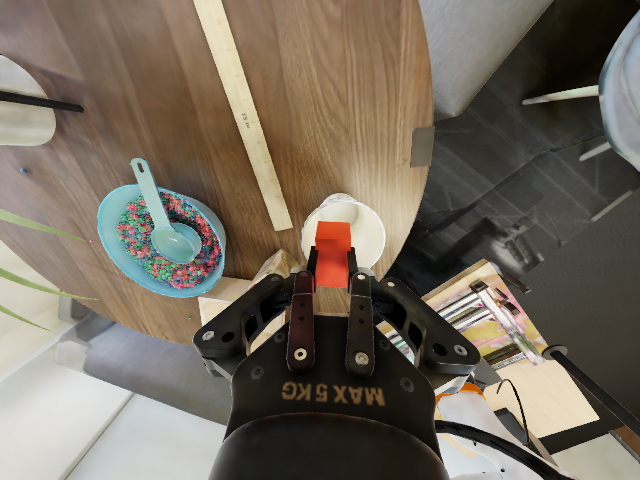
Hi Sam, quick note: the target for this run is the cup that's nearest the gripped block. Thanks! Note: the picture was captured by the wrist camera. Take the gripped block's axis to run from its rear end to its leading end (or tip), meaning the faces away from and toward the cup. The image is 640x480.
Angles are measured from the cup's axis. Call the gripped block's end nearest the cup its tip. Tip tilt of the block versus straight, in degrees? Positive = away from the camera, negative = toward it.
-11°
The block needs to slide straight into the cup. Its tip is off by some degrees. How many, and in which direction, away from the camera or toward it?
11 degrees, toward the camera.
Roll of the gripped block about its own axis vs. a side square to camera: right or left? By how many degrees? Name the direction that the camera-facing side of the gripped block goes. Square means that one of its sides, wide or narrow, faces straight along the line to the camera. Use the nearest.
1 deg left
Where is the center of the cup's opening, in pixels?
(342, 241)
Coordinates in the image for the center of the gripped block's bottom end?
(333, 246)
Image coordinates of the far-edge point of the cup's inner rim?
(344, 275)
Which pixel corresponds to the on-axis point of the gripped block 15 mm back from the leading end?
(333, 255)
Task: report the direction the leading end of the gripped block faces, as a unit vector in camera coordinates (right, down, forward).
[0.07, -0.57, 0.82]
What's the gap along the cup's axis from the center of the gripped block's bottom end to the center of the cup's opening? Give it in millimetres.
Unclear from this far: about 7 to 28 mm. A closer look would help.
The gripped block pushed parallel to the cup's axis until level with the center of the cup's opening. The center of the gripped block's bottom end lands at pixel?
(333, 242)
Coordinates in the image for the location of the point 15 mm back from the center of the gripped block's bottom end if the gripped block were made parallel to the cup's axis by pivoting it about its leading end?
(333, 252)
